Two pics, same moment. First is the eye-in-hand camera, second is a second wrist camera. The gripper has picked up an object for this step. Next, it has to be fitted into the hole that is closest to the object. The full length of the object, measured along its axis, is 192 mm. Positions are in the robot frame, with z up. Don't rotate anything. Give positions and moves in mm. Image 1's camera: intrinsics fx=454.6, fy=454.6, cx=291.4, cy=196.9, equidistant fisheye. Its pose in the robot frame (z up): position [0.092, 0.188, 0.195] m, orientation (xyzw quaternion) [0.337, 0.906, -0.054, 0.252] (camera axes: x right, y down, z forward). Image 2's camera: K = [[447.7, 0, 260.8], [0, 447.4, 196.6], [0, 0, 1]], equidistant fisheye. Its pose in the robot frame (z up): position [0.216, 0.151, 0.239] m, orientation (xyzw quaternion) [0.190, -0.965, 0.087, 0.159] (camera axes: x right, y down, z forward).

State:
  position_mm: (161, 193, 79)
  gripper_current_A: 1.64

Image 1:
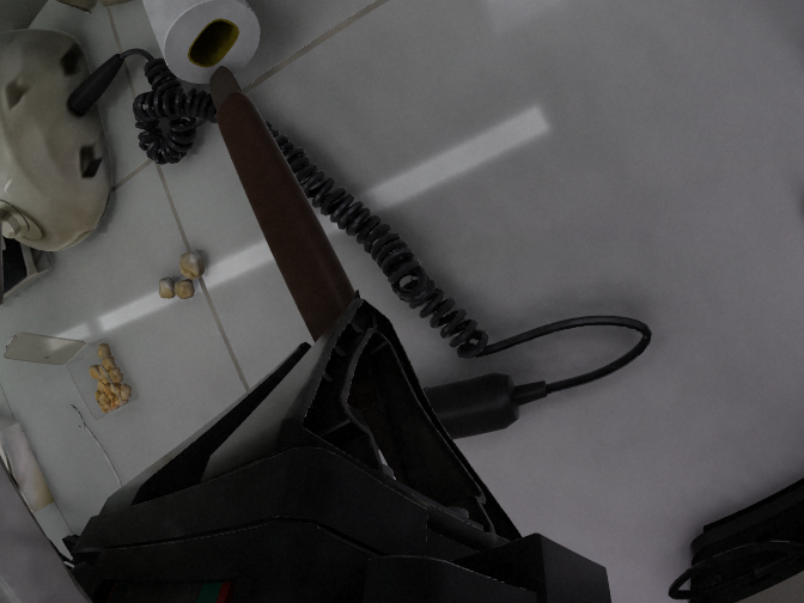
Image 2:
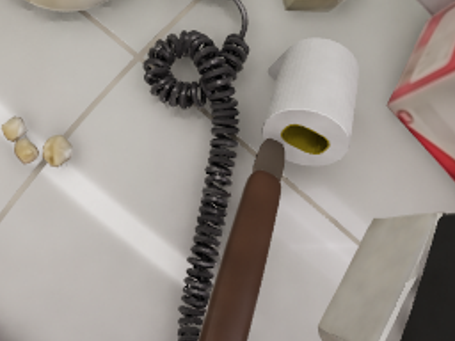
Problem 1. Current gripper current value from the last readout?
1.64 A
